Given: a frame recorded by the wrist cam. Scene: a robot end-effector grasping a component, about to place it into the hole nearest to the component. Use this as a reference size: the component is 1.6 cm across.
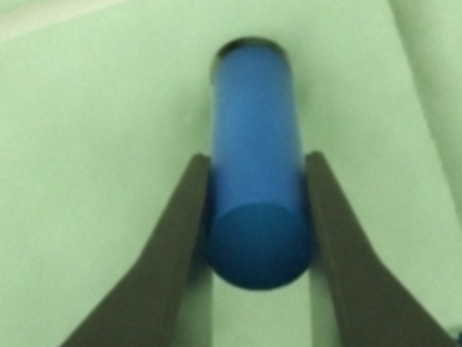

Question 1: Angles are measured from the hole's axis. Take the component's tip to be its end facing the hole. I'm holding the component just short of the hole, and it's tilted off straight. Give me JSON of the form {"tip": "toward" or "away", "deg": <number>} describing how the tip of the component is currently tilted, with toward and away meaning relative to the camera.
{"tip": "away", "deg": 5.1}
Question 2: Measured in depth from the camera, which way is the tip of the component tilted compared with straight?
Away from the camera
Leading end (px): [253, 80]
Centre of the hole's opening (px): [251, 73]
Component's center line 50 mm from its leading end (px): [259, 247]
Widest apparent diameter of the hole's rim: 83 px
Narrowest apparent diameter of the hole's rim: 71 px
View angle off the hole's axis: 32.4°
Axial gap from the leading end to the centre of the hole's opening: 1.9 mm
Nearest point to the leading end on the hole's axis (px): [251, 78]
